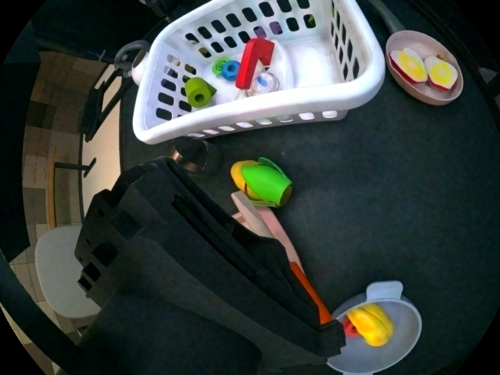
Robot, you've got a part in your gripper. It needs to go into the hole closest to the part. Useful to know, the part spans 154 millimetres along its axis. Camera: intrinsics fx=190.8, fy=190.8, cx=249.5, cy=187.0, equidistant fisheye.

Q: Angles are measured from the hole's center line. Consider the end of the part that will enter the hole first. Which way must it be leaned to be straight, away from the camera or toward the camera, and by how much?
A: Away from the camera, 18.1°

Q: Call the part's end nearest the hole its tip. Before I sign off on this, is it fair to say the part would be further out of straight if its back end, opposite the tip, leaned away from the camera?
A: Yes

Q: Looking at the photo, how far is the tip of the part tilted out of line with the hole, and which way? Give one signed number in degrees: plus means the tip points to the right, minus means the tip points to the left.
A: -10.1°

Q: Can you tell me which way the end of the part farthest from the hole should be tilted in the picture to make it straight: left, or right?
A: Left
